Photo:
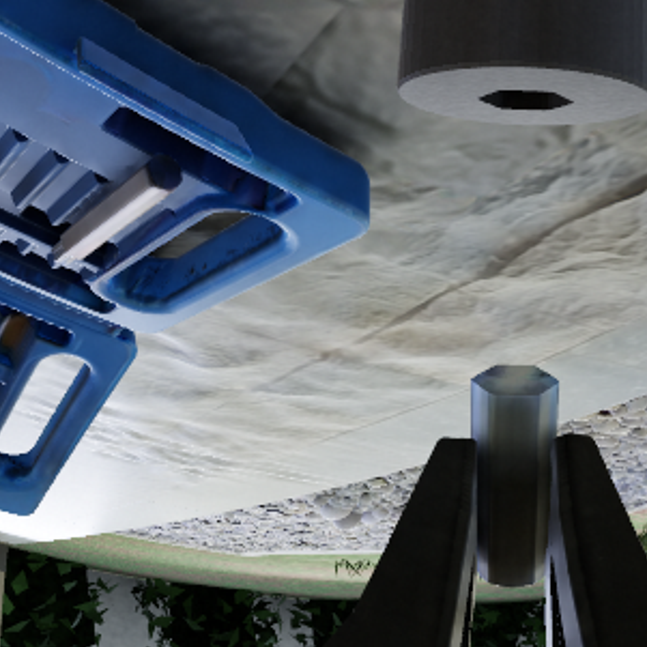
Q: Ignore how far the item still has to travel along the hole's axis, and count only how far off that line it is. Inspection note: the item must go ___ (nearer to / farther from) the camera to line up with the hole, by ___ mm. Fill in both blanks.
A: Nearer to, 2.0 mm
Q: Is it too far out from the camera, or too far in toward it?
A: Too far out from the camera, 2.0 mm.
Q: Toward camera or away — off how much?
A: 2.0 mm away from the camera.
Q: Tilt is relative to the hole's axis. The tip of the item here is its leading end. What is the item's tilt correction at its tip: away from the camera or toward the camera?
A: The tip needs 14° away from the camera.
